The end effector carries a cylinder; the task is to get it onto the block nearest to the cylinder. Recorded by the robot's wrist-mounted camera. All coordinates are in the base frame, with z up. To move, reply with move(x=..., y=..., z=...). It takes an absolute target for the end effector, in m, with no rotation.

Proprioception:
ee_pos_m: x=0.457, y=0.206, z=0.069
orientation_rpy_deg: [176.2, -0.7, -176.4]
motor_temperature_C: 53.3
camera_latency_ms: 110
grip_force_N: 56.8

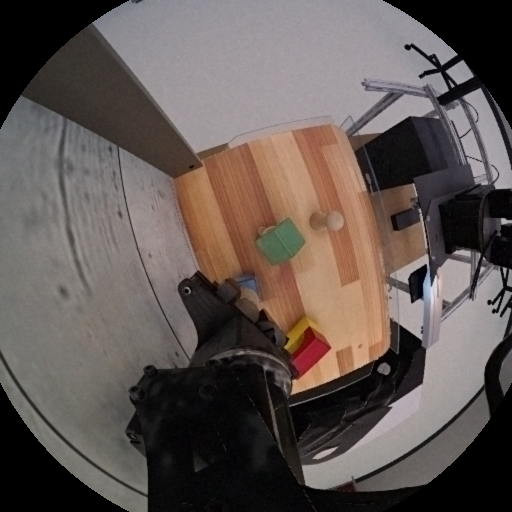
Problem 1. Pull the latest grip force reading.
56.8 N

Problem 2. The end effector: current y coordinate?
0.206 m
